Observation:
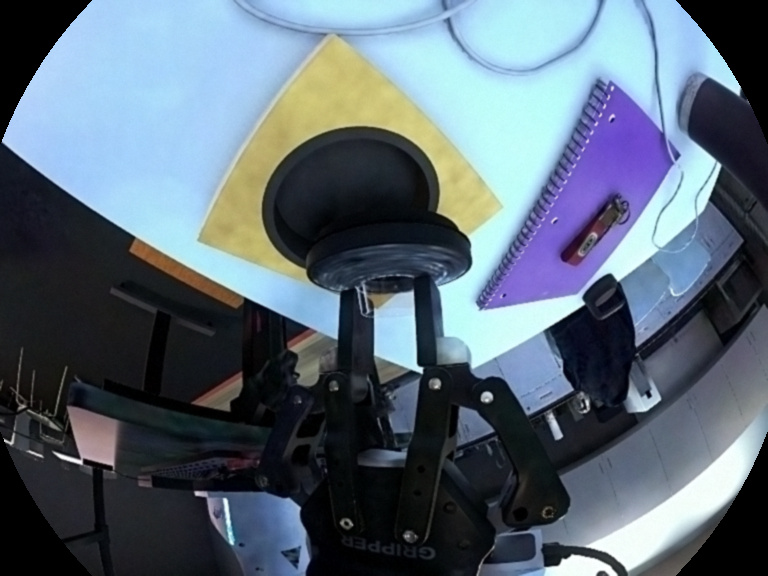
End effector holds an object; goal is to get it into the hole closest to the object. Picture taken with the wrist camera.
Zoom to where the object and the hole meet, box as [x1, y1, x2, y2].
[160, 50, 480, 370]
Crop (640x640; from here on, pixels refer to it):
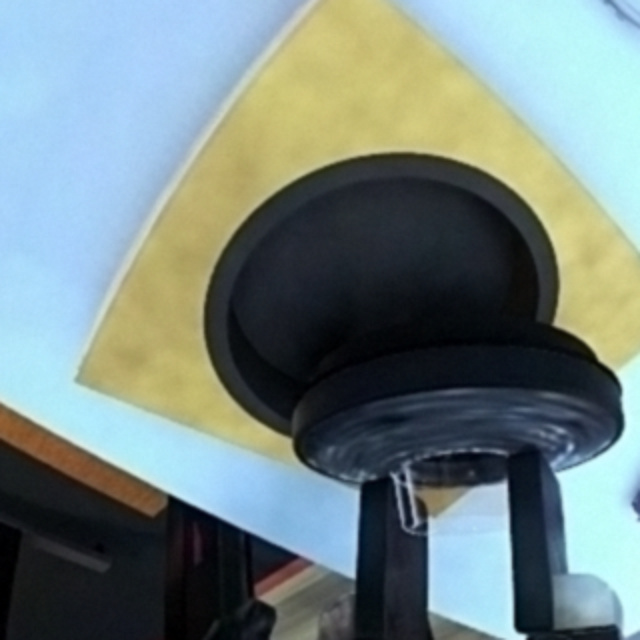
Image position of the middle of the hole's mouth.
(388,326)
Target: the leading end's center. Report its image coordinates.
(455,388)
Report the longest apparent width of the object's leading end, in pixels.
289 px
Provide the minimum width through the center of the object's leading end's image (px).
119 px
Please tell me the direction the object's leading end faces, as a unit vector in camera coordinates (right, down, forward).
[-0.06, -0.97, 0.25]
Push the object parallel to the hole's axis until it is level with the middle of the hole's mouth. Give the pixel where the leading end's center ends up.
(440,348)
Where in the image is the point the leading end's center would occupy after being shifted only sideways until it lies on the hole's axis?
(400,367)
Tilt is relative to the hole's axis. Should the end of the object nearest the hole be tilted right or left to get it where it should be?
left
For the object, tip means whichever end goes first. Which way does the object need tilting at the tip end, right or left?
Left
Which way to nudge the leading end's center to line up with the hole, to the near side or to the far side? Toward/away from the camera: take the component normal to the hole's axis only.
near side
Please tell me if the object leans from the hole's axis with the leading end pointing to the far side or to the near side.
near side
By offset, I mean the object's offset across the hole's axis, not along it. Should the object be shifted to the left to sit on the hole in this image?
Yes
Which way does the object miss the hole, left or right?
right
